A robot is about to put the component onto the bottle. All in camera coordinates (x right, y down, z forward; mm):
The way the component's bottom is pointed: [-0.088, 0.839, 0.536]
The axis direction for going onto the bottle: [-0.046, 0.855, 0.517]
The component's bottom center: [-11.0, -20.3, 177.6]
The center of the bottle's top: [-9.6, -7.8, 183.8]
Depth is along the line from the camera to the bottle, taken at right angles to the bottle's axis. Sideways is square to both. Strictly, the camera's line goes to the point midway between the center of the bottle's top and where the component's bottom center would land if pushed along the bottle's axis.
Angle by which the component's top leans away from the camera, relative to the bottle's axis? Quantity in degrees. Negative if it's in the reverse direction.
-1
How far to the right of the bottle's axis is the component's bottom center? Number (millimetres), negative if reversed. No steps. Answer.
-2
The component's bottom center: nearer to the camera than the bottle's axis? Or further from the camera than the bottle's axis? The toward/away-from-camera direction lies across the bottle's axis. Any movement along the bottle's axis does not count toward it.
further
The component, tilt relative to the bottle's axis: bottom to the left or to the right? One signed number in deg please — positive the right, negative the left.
-2
